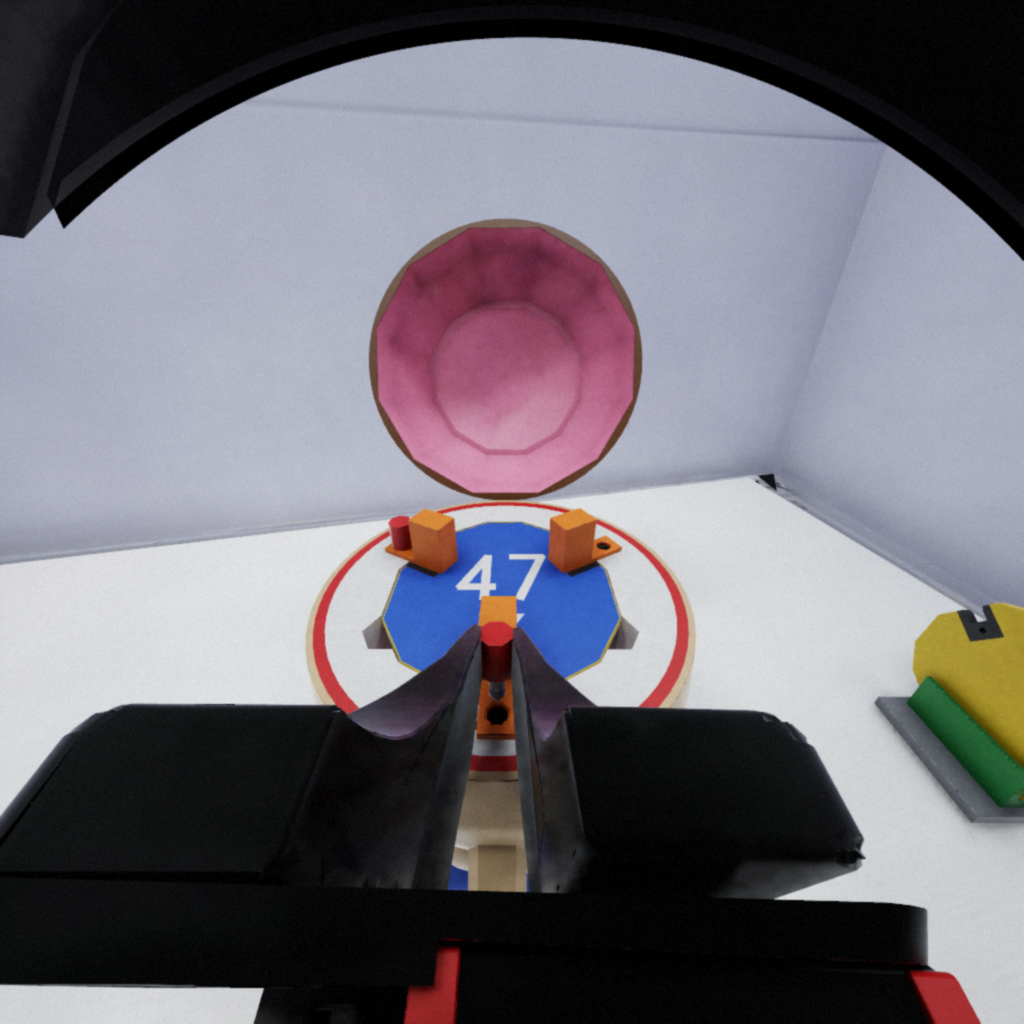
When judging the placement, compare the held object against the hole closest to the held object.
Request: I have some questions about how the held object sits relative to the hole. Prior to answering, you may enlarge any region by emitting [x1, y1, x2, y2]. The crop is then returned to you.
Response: [440, 620, 570, 750]
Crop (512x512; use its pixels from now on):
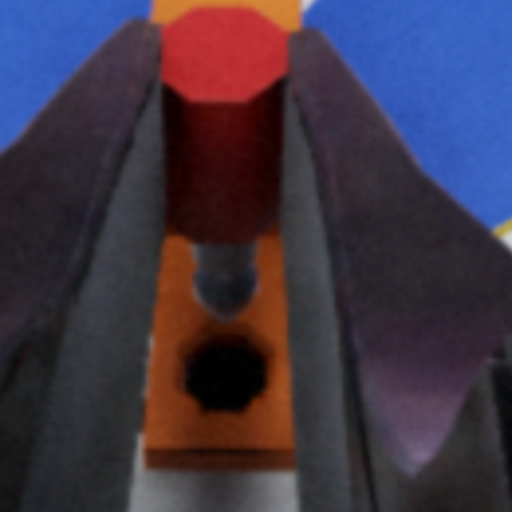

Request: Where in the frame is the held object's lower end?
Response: (226, 314)

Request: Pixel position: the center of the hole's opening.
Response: (224, 367)

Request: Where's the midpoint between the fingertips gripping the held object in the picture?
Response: (221, 9)

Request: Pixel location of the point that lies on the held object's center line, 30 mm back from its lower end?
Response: (220, 63)

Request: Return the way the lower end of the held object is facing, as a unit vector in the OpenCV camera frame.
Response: [0.00, 0.91, 0.42]

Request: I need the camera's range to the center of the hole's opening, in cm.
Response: 16.7 cm

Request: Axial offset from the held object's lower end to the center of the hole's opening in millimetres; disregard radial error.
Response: 1 mm

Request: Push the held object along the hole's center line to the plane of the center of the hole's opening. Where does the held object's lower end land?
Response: (227, 323)

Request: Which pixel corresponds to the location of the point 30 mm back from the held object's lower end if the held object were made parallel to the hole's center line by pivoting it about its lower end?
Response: (218, 90)

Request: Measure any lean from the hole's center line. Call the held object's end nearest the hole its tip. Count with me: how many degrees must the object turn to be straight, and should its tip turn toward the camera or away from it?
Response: 5.8 degrees, away from the camera.

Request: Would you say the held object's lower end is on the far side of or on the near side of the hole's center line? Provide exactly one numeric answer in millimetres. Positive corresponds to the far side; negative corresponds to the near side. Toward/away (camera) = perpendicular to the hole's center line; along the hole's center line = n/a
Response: +4
